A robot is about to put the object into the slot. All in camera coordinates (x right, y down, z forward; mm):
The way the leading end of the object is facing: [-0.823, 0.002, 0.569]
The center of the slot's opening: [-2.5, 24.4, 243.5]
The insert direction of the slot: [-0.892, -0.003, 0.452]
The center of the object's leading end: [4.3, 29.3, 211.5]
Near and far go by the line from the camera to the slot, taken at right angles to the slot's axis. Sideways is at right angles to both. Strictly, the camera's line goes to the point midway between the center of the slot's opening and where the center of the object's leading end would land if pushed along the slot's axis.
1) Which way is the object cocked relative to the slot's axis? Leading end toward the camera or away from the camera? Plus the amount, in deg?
7.8 deg away
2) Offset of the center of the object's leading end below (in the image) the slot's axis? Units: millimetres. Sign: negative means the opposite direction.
8.1
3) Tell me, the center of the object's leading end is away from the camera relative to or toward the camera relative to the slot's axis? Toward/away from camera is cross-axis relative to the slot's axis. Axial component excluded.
toward
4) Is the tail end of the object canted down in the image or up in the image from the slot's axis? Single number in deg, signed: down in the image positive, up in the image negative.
0.7
